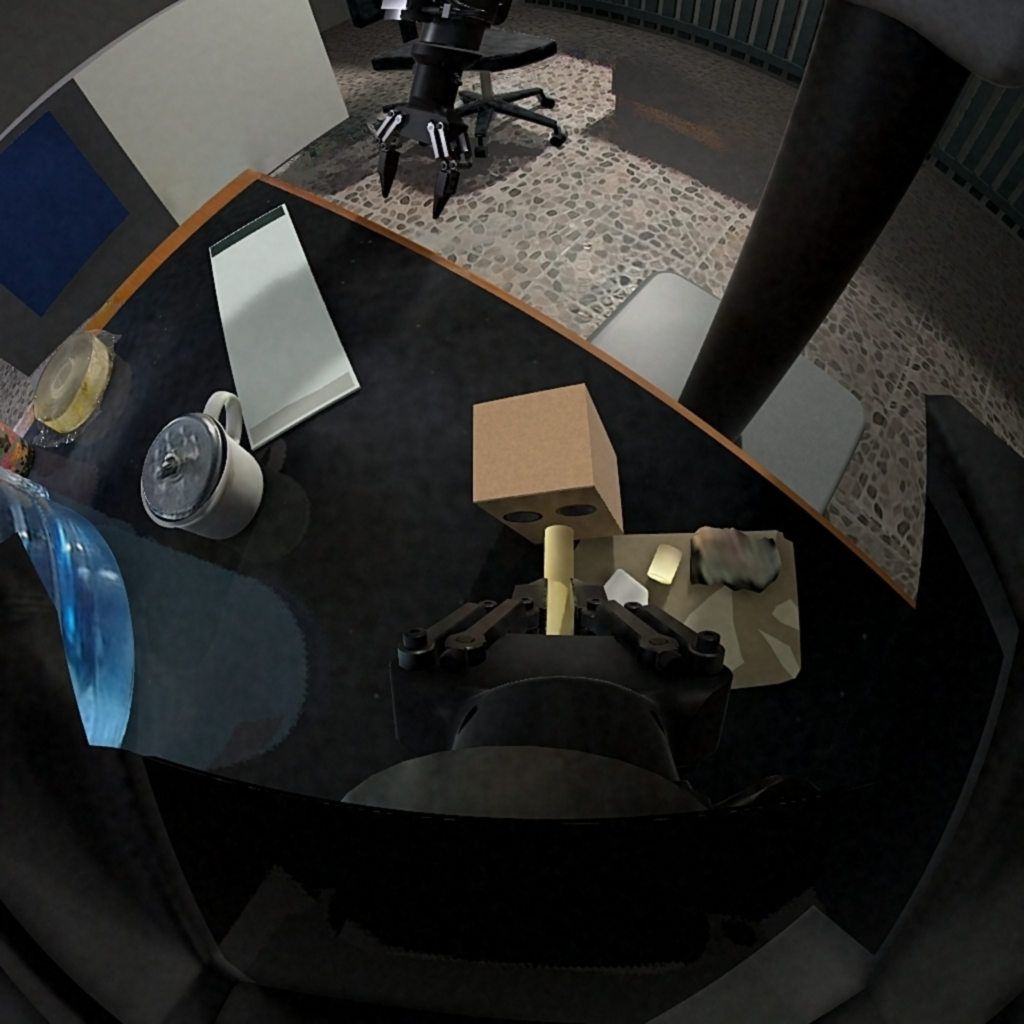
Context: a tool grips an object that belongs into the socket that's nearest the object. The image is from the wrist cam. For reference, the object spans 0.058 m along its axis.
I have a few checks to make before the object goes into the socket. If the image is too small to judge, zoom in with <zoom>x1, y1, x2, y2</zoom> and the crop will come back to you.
<zoom>480, 460, 630, 610</zoom>
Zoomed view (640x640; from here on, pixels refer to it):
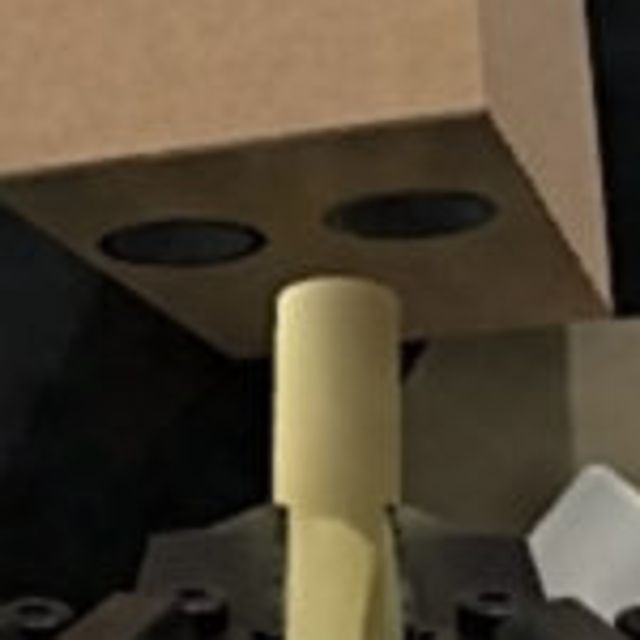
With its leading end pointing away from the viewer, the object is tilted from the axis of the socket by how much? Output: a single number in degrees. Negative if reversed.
8
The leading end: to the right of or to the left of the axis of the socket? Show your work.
Leading end at [337, 300], socket at [410, 215]
Gap along the axis ≈ 9.6 mm
Pushed straight in, it lands at [333, 220]
Its miss has a component of 76.6 px to the left
Scale that way ≈ 8.57 px/mm
Offset = 76.6 / 8.57 = 8.9 mm
Answer: left
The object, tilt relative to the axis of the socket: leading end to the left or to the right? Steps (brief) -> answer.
Leading end at [337, 300]
30 mm back along its center line: [335, 552]
If it were straight, that would be at [349, 558]
The difference has a component of 12.7 px to the left
At about 8.97 px/mm, that's 12.7 / 8.97 = 1.4 mm
Its tail end leans asin(1.4 / 30) = 3° that way, so its leading end points to the right
Answer: right
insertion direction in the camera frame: [-0.02, -0.96, 0.29]
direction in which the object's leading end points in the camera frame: [0.04, -0.91, 0.40]
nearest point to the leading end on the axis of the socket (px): [415, 295]
